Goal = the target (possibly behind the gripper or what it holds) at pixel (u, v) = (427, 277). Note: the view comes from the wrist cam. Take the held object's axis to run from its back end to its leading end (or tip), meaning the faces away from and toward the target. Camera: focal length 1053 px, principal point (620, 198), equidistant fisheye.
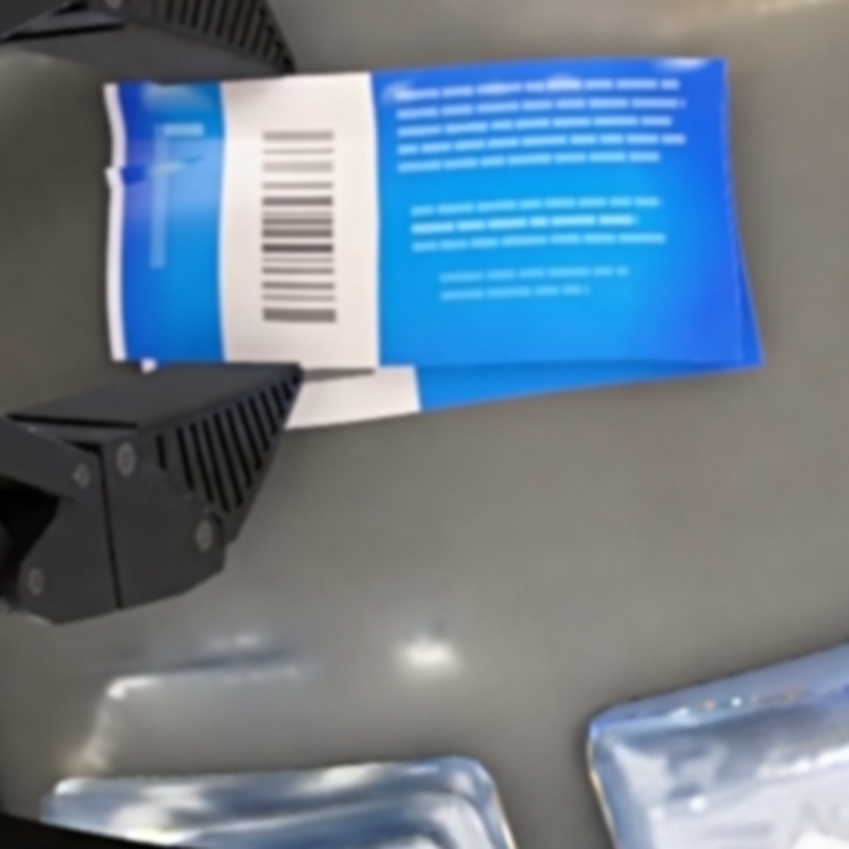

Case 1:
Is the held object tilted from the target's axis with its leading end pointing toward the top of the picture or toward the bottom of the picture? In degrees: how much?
0°
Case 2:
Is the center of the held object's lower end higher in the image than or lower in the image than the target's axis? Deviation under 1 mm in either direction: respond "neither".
higher
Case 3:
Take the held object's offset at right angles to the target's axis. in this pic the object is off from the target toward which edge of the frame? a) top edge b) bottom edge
a
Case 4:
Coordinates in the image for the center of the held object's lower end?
(400, 236)
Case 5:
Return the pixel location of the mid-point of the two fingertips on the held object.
(243, 222)
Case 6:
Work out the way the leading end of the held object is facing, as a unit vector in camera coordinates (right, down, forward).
[0.03, 0.00, 1.00]
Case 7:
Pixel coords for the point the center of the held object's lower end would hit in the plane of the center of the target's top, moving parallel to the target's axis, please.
(403, 235)
